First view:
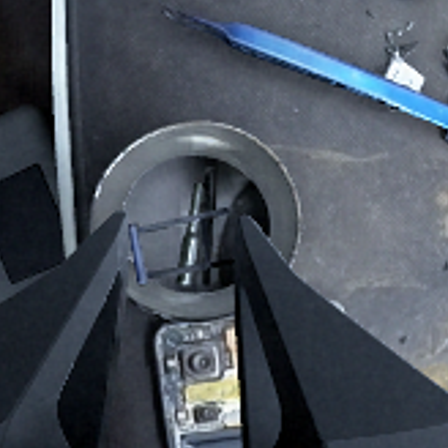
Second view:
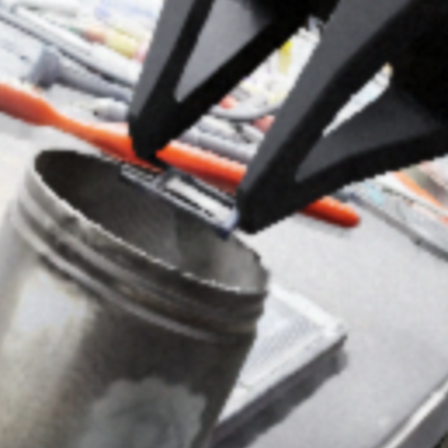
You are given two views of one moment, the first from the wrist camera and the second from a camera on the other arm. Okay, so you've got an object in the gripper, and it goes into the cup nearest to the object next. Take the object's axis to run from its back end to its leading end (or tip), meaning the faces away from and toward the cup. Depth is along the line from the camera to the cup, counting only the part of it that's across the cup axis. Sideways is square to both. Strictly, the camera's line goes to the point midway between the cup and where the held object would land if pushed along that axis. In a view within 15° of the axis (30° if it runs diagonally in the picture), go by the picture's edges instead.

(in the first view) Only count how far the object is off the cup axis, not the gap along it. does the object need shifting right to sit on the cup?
yes
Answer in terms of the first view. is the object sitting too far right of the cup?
no
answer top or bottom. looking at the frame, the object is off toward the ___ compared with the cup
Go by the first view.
bottom
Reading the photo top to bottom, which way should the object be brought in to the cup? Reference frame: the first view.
Toward the top
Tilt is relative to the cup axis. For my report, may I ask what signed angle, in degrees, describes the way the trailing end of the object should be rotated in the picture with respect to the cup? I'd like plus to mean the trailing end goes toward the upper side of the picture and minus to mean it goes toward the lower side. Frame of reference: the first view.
-13°
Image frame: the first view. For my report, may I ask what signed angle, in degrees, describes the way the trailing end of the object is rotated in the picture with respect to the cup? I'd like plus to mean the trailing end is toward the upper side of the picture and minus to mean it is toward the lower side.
+13°
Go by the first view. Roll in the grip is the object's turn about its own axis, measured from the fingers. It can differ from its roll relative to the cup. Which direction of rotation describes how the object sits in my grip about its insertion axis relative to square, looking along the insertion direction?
Counterclockwise
